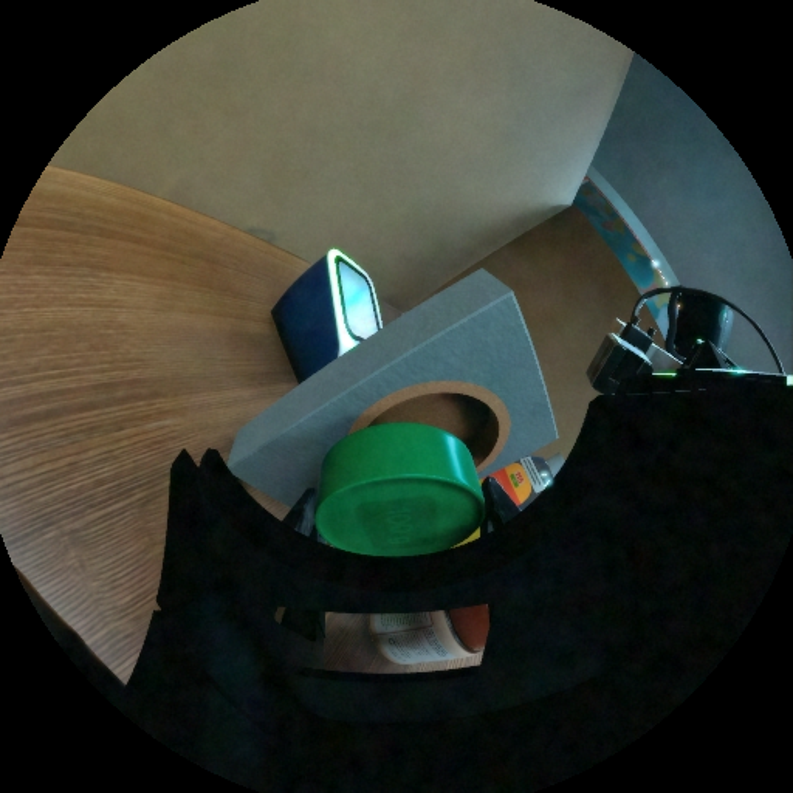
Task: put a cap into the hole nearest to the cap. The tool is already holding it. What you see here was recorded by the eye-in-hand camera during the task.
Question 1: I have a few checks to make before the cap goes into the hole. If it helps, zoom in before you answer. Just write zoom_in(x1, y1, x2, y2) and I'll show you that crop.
zoom_in(270, 290, 610, 630)
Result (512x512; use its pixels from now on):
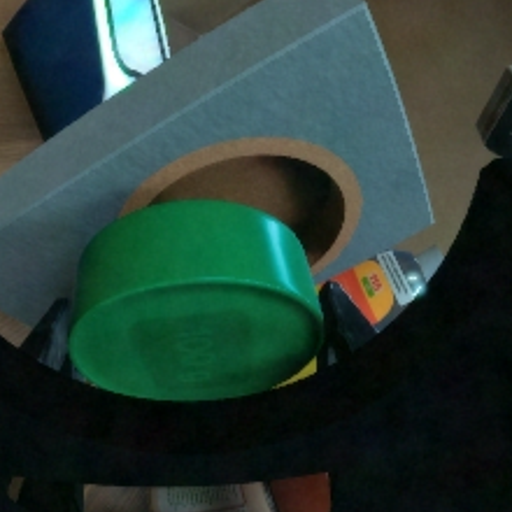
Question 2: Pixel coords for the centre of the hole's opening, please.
(242, 239)
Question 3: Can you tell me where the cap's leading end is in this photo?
(192, 286)
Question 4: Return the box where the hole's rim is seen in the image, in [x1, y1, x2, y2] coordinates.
[132, 154, 345, 298]
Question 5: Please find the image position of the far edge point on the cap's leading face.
(208, 343)
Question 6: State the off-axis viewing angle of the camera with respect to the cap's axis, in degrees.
52.0°
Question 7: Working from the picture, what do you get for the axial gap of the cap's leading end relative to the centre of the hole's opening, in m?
0.0146 m
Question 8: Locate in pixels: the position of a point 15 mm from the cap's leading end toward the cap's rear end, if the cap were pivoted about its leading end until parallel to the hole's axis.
(198, 332)
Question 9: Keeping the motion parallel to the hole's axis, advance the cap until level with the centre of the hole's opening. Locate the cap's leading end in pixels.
(186, 248)
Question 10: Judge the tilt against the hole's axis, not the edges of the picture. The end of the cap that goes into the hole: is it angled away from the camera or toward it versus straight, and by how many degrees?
Away from the camera, 5.1°
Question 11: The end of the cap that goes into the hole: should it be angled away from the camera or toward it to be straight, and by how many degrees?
Toward the camera, 5.1°
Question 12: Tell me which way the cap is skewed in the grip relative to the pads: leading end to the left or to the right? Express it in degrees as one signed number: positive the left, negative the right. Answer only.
2.0
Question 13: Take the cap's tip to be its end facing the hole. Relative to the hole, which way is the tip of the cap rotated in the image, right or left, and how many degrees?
Right, 2.7 degrees
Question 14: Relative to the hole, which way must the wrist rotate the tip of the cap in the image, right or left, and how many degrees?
Left, 2.7 degrees
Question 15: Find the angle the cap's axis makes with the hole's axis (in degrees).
5.8°
